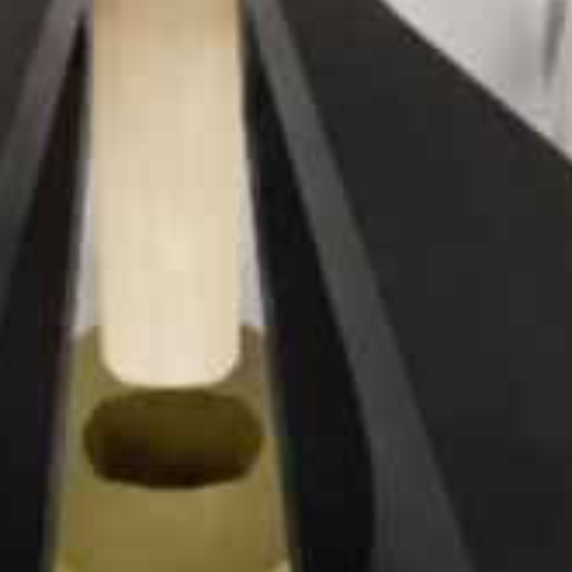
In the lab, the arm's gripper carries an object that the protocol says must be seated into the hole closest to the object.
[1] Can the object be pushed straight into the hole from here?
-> Yes. It's lined up and straight, so push it straight in.
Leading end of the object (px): [170, 366]
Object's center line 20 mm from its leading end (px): [168, 213]
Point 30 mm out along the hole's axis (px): [167, 218]
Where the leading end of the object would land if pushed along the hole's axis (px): [172, 450]
